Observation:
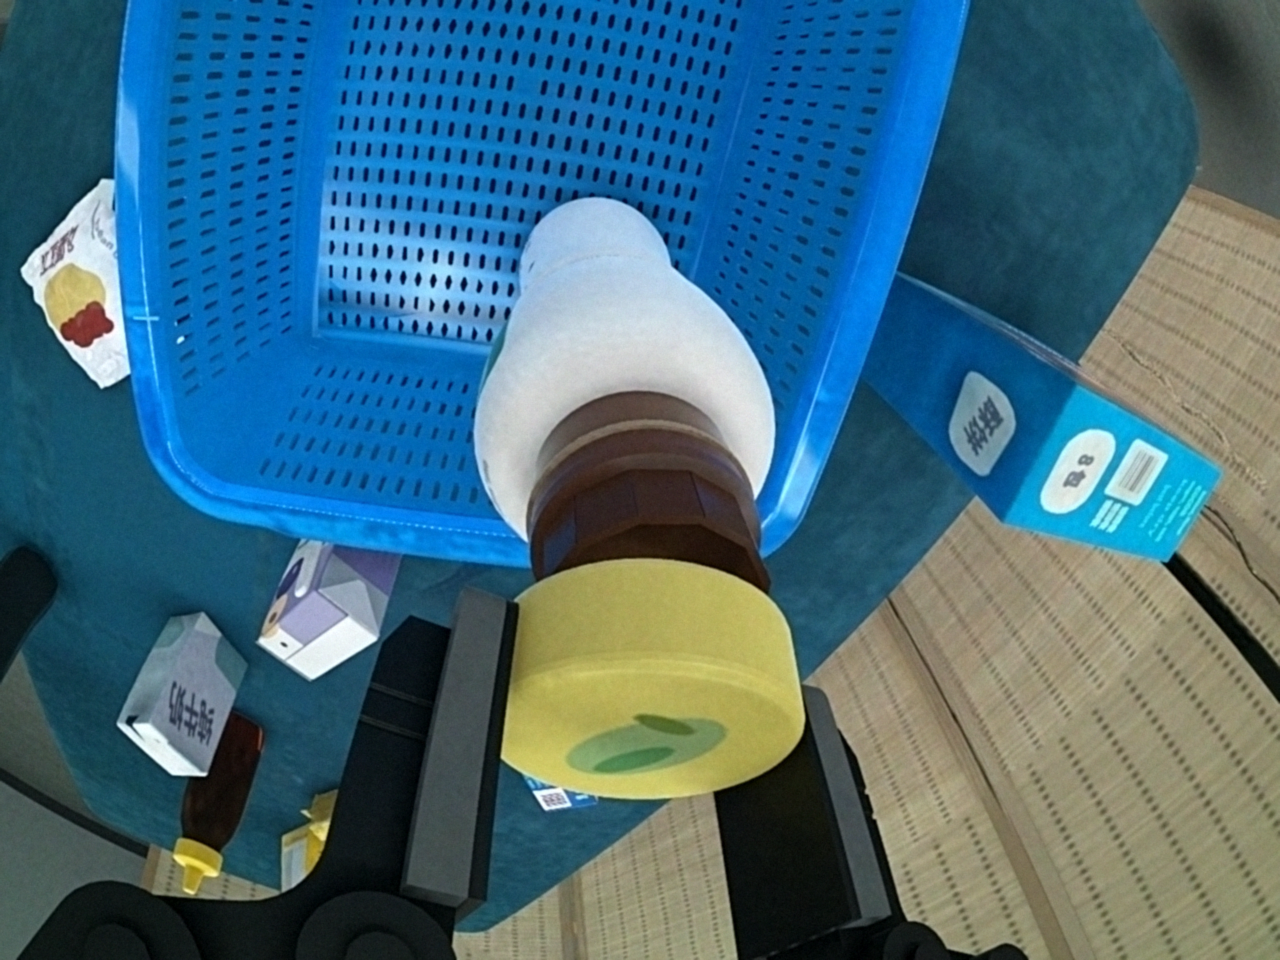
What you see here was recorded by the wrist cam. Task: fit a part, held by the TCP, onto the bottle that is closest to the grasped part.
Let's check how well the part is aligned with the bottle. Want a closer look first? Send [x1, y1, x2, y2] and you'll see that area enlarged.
[320, 380, 870, 930]
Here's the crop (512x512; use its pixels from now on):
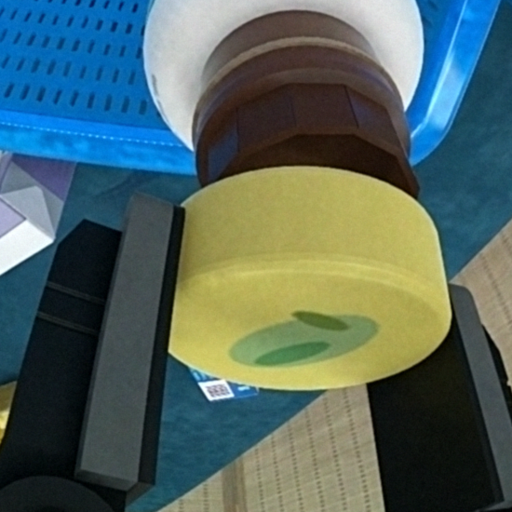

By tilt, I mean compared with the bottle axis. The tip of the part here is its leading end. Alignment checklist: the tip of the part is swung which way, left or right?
right

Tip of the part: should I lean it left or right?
Left.

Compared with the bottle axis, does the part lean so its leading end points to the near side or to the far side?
near side

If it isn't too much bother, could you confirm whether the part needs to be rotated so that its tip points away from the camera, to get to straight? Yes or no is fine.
Yes

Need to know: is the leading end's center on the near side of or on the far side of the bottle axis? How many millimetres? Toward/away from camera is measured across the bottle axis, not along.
0.5 mm to the near side

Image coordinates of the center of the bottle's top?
(314, 211)

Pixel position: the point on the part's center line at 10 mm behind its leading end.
(300, 312)

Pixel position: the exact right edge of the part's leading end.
(436, 241)

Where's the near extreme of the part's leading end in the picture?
(280, 161)

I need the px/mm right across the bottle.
6.3

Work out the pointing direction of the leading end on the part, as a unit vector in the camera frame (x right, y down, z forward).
[0.00, -0.65, 0.76]

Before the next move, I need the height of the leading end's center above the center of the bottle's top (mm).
8.3

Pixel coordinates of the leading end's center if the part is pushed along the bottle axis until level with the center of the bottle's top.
(294, 212)

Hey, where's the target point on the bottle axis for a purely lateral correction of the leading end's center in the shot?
(321, 250)
